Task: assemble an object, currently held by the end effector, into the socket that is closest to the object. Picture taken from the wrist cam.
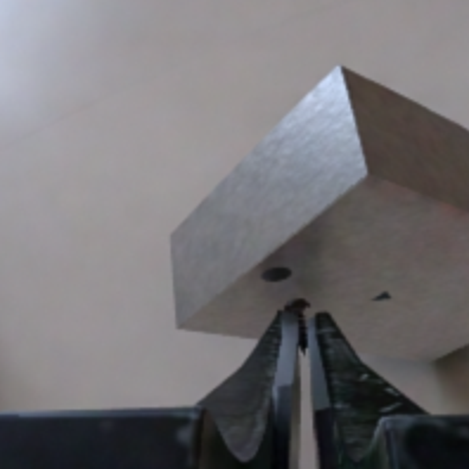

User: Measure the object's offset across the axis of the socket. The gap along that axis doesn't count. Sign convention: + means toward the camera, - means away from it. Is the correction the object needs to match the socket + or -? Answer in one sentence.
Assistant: The correction is +.

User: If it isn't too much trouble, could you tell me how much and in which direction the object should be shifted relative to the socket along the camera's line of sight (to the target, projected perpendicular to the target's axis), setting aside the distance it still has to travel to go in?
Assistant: 8.0 mm toward the camera

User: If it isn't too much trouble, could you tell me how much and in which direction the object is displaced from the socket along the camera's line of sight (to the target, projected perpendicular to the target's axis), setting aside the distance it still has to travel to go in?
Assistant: 8.0 mm away from the camera

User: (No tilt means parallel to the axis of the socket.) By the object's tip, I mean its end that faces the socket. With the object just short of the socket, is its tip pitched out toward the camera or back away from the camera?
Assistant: Out toward the camera

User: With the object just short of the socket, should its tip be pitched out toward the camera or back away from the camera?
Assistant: Back away from the camera

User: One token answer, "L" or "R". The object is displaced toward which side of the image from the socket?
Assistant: R

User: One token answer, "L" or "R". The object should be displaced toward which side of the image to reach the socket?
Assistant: L
